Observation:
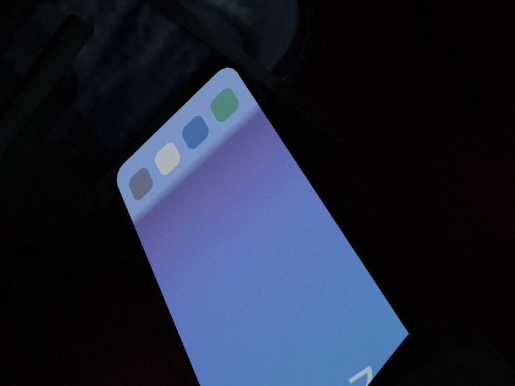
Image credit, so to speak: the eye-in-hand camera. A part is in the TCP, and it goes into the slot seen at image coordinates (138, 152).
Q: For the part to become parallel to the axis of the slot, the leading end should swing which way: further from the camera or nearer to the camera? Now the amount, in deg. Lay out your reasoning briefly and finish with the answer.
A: If it were straight, the part would be seen about 39° from end-on
It's seen about 49° from end-on
Its rear end leans 49 - 39 = 10° further from the camera, so its leading end points nearer to the camera
Answer: Further, 10 degrees
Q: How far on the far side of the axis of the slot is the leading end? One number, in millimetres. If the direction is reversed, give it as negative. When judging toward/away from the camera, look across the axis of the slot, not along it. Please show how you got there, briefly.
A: Leading end at (172, 119), slot at (138, 152)
Gap along the axis ≈ 3.2 mm
Pushed straight in, it lands at (171, 115)
Its miss has a component of 26.9 px nearer to the camera
Scale that way ≈ 1.79 px/mm
Offset = 26.9 / 1.79 = 15.0 mm
Answer: -15.0
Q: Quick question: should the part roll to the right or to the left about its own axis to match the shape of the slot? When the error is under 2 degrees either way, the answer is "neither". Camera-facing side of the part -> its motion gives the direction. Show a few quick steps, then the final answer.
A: Across its leading end, its midline runs from (121, 169) to (229, 64)
Matched to the slot, that would run from (125, 171) to (225, 61)
So it's rolled about 5° to the right
Answer: Left
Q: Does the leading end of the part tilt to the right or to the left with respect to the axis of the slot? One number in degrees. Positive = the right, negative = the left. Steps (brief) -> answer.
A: Leading end at (172, 119)
50 mm back along its center line: (220, 209)
If it were straight, that would be at (203, 202)
The difference has a component of 14.8 px to the right
At about 2.7 px/mm, that's 14.8 / 2.7 = 5.5 mm
Its rear end leans asin(5.5 / 50) = 6° that way, so its leading end points to the left
Answer: -6
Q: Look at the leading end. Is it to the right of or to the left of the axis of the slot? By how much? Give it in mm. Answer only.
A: Right, 18.4 mm
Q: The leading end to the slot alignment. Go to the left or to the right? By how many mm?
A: Left, 18.4 mm
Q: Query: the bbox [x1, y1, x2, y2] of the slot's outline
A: [78, 83, 204, 212]
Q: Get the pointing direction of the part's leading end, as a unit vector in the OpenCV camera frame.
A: [-0.43, -0.75, 0.50]
